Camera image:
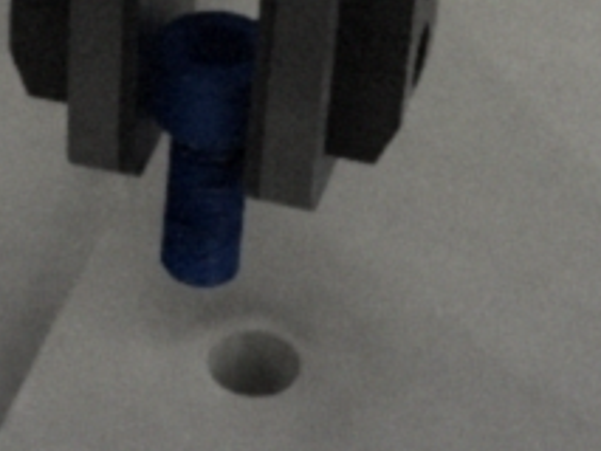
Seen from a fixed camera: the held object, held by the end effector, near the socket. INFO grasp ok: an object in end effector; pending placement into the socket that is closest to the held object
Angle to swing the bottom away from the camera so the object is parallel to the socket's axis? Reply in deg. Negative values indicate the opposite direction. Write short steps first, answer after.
Bottom at (199, 263)
20 mm back along its center line: (214, 101)
If it were straight, that would be at (211, 111)
The difference has a component of 11.4 px further from the camera
At about 6.99 px/mm, that's 11.4 / 6.99 = 1.6 mm
Its back end leans asin(1.6 / 20) = 5° that way, so its bottom points nearer to the camera
Answer: +5
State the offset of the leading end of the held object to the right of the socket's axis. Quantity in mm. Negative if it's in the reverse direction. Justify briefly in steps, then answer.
Bottom at (199, 263), socket at (253, 362)
Gap along the axis ≈ 10.0 mm
Pushed straight in, it lands at (193, 335)
Its miss has a component of 62.1 px to the left
Scale that way ≈ 10.09 px/mm
Offset = 62.1 / 10.09 = 6.2 mm
Answer: -6.2
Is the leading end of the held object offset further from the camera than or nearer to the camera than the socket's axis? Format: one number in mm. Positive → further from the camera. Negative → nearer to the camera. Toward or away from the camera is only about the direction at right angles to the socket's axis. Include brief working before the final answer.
Bottom at (199, 263), socket at (253, 362)
Gap along the axis ≈ 10.0 mm
Pushed straight in, it lands at (193, 335)
Its miss has a component of 21.2 px further from the camera
Scale that way ≈ 7.08 px/mm
Offset = 21.2 / 7.08 = 3.0 mm
Answer: +3.0
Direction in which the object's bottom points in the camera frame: [-0.09, 0.78, 0.63]
